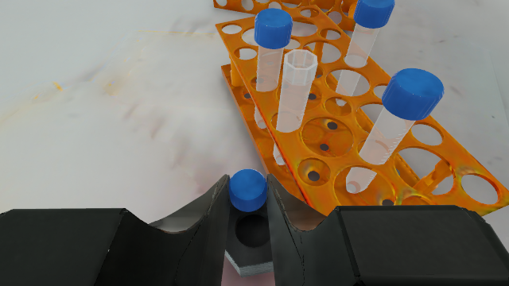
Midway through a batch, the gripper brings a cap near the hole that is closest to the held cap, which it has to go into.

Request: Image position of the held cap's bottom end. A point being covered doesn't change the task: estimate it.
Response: (248, 194)
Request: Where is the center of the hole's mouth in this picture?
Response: (253, 227)
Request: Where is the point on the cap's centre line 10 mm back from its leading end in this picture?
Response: (247, 185)
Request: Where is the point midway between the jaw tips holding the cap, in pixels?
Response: (247, 171)
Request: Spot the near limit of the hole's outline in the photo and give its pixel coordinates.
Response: (255, 247)
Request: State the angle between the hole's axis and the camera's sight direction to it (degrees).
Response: 19
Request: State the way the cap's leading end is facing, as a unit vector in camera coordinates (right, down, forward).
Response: [0.01, 0.59, 0.80]
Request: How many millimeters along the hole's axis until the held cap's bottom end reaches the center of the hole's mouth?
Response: 14.6 mm
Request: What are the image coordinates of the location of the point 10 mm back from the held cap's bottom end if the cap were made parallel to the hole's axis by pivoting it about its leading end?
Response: (247, 185)
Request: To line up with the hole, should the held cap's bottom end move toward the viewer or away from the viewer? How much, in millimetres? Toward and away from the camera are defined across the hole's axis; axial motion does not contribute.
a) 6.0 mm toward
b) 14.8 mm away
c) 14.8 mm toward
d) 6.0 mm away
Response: c
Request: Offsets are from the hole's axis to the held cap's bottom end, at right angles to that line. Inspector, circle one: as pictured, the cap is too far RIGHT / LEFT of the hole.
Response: Left
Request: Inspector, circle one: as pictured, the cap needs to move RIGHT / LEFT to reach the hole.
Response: Right
